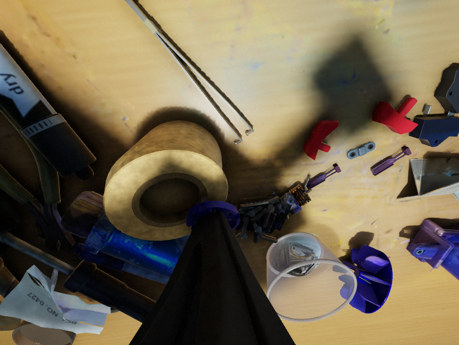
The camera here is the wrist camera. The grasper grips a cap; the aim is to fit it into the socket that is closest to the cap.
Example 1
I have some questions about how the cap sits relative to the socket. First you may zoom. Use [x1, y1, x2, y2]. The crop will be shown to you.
[90, 70, 330, 310]
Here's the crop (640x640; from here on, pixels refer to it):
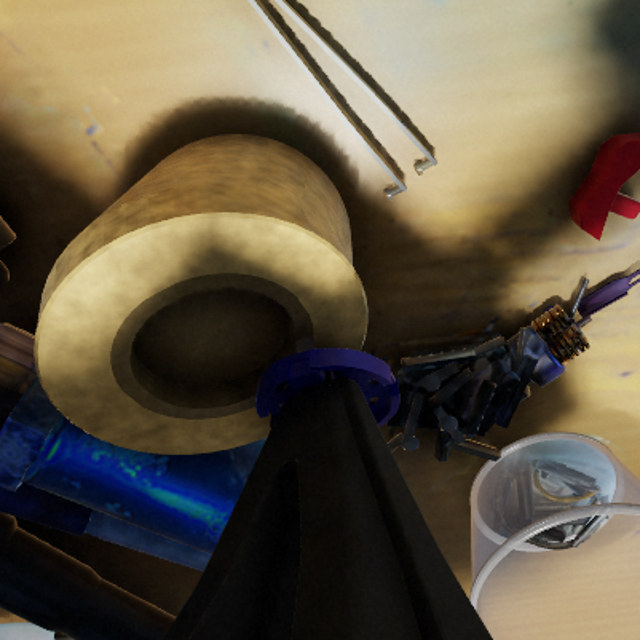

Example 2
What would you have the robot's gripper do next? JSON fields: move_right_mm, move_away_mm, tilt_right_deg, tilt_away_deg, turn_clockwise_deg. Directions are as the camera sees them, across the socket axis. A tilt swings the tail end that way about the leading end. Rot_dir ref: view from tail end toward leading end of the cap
{"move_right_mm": -18.9, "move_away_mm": -11.3, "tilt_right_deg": 15, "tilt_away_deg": -7, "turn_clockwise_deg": 0}

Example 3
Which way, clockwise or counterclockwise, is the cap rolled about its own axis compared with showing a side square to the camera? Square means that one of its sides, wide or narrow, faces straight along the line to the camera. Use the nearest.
Counterclockwise

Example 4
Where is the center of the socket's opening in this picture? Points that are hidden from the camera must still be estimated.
(218, 352)

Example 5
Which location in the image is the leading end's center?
(327, 367)

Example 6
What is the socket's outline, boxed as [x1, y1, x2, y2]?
[130, 288, 297, 408]

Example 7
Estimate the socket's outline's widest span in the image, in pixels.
170

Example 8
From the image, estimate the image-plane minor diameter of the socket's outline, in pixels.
117

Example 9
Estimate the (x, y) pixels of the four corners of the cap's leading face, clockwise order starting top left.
(295, 340), (313, 335), (355, 391), (340, 396)

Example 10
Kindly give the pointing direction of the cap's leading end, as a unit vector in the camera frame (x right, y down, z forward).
[-0.07, -0.72, 0.69]

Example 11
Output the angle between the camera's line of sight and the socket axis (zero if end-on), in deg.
44

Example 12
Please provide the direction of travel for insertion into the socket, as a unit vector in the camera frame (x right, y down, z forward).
[-0.33, -0.59, 0.74]

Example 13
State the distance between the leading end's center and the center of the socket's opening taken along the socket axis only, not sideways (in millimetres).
1.6

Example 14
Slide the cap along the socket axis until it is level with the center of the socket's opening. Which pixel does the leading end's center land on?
(325, 362)
